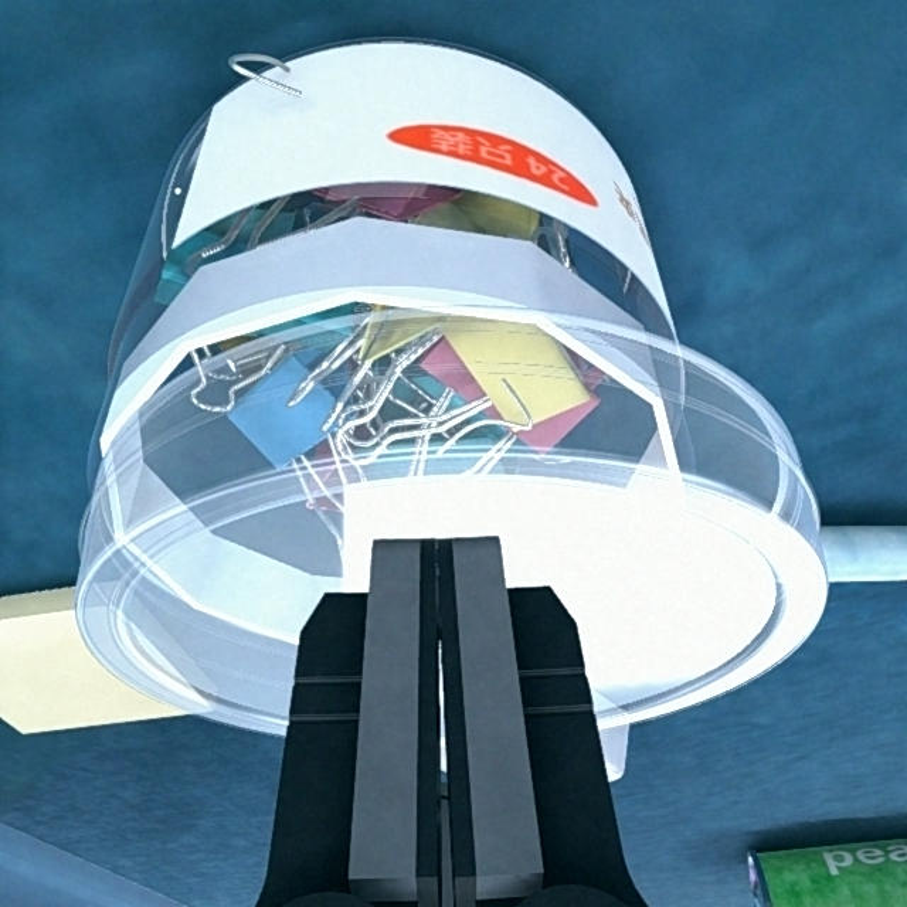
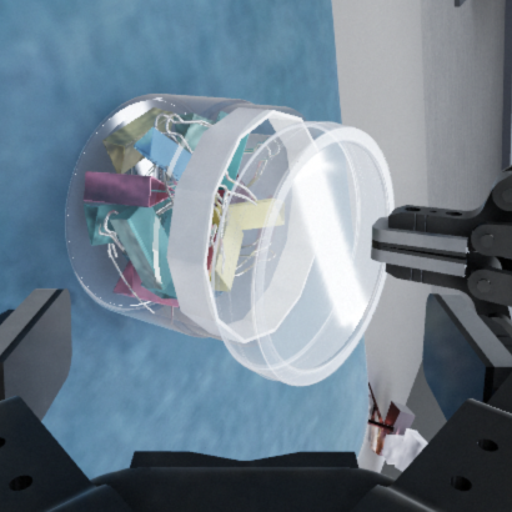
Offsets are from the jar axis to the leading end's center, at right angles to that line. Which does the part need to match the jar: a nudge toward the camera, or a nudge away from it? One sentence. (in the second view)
It needs a nudge toward the camera.

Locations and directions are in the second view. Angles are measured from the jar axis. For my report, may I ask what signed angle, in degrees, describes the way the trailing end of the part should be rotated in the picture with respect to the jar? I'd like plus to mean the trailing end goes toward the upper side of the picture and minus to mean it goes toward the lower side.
+3°

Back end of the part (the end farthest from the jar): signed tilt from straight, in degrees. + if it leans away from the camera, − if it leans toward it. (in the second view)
-7°

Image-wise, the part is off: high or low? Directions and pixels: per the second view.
Low
